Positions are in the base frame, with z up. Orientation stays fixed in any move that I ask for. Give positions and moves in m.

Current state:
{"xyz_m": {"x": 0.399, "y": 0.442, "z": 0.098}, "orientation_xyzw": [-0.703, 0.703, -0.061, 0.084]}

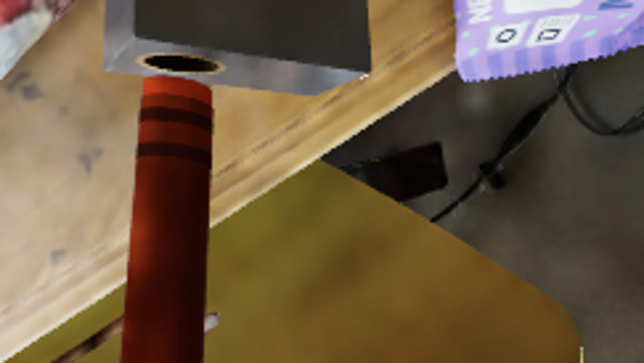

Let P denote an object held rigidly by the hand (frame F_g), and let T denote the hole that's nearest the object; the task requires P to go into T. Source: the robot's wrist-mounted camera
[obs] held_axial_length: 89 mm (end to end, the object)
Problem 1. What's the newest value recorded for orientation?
[-0.703, 0.703, -0.061, 0.084]
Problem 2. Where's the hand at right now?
{"x": 0.399, "y": 0.442, "z": 0.098}
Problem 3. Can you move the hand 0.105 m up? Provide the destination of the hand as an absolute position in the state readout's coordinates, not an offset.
{"x": 0.399, "y": 0.442, "z": 0.203}
